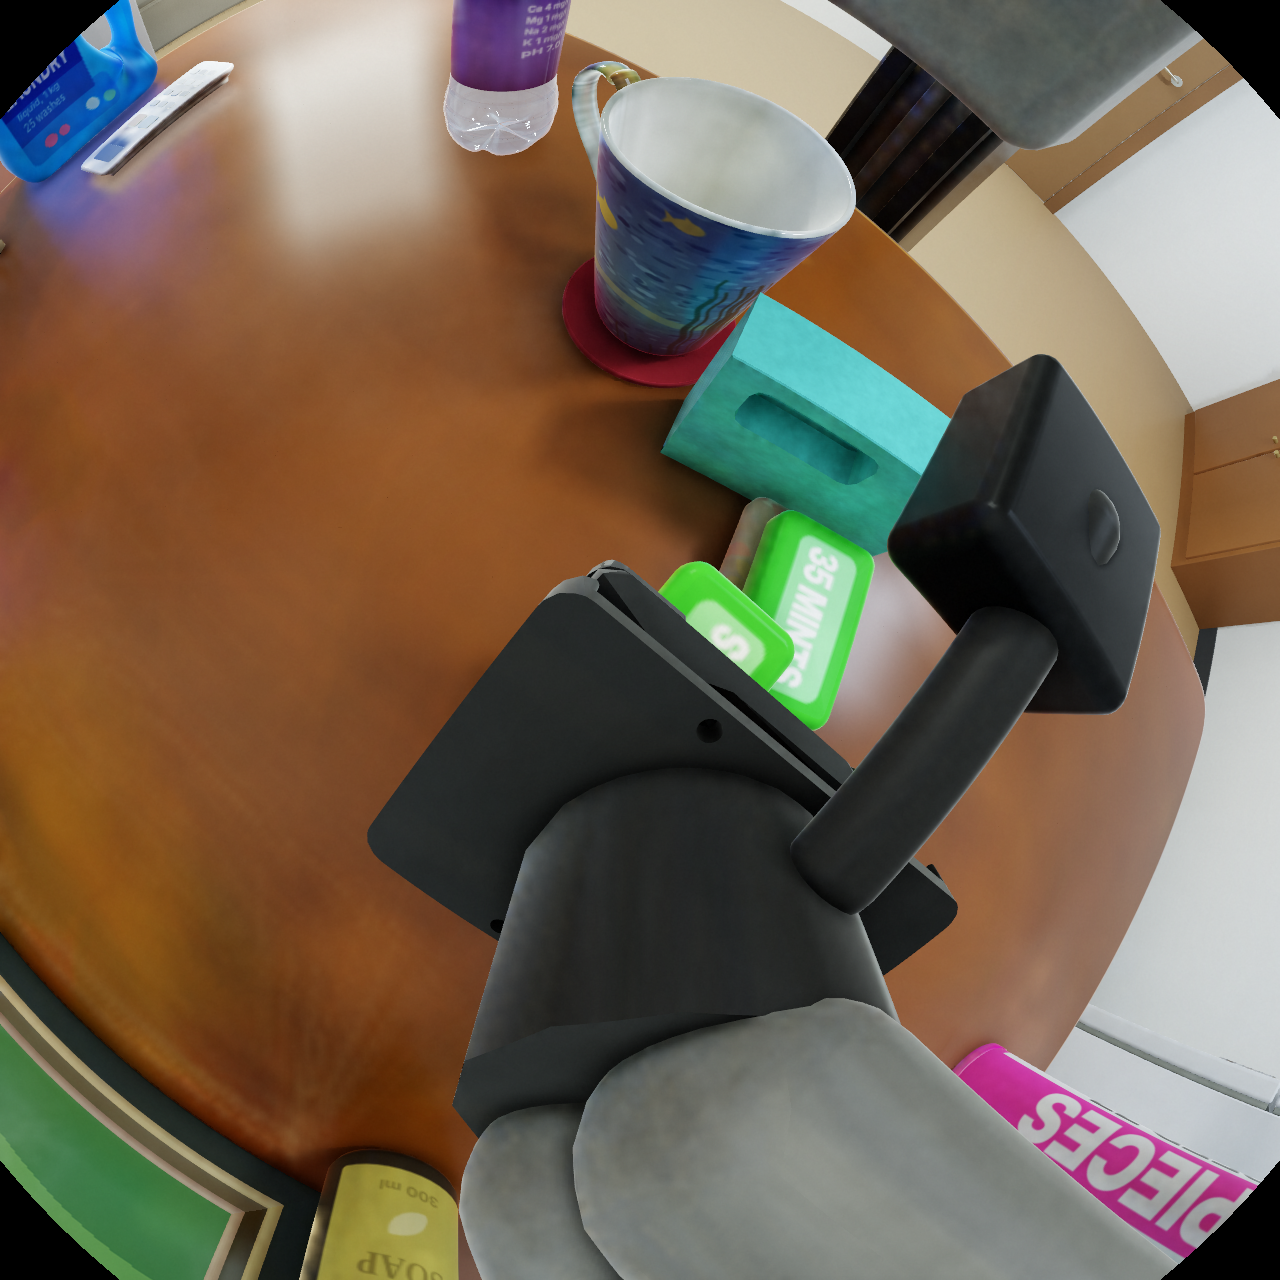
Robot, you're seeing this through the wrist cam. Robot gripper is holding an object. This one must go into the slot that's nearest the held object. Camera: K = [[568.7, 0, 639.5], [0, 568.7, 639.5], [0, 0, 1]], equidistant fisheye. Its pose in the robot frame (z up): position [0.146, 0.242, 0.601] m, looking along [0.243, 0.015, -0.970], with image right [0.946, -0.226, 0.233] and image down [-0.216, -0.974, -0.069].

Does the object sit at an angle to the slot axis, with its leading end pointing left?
No

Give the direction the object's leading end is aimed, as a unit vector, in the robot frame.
[0.77, 0.61, 0.21]

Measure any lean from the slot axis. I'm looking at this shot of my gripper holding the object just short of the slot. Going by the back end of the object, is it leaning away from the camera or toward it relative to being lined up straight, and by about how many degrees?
Away from the camera, 6.7°

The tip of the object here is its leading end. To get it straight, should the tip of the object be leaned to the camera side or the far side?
Lean it 6.7° to the far side.

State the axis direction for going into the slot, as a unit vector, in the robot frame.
[0.60, 0.80, 0.00]
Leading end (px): [747, 600]
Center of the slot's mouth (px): [807, 441]
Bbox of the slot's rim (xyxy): [728, 387, 886, 488]
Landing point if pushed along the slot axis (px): [799, 455]
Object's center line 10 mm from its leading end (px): [728, 622]

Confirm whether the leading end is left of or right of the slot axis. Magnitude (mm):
Left, 1 mm
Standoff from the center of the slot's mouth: 61 mm

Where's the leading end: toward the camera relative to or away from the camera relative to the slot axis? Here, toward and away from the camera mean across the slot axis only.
Away

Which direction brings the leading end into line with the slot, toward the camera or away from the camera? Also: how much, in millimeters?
Toward, 11 mm
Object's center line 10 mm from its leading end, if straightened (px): [737, 626]
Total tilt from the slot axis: 19.3°
